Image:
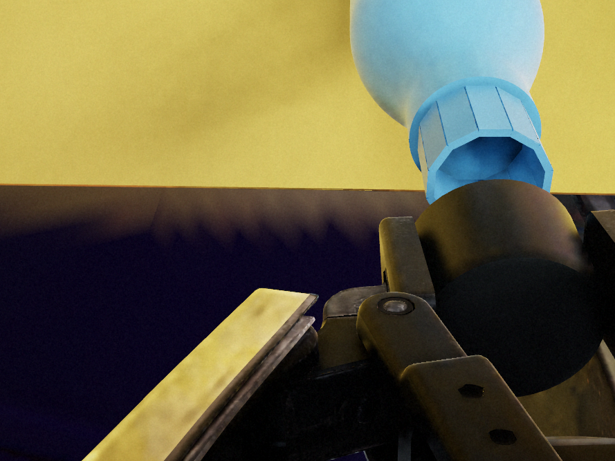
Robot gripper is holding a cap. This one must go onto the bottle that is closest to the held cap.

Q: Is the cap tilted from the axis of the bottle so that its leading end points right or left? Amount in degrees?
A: left, 0.7°

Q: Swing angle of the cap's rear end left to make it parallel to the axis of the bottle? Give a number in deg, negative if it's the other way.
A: 0.7

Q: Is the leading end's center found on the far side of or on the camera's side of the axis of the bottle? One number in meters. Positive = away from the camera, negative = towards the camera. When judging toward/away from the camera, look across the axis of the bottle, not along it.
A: -0.0018
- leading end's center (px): [489, 251]
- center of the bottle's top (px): [489, 184]
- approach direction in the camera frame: [0.01, -0.54, 0.84]
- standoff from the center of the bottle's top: 0.0288 m
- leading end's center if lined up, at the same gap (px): [510, 252]
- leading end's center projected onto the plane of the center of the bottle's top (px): [471, 183]
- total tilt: 0.7°
